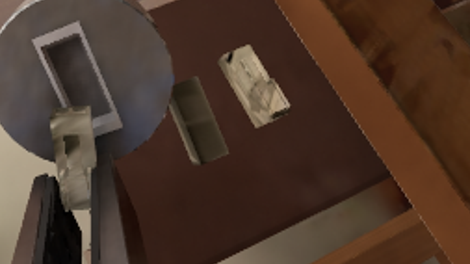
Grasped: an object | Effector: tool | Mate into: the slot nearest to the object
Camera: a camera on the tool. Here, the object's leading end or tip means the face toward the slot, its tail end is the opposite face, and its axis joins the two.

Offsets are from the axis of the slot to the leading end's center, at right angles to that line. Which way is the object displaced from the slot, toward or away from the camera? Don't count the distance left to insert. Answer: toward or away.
away
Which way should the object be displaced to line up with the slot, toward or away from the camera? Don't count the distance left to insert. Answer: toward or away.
toward
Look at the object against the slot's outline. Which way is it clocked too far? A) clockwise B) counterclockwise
A
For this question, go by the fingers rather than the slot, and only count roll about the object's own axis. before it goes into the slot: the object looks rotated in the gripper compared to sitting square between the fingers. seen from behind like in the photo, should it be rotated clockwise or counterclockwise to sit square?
counterclockwise
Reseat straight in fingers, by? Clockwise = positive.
-15°
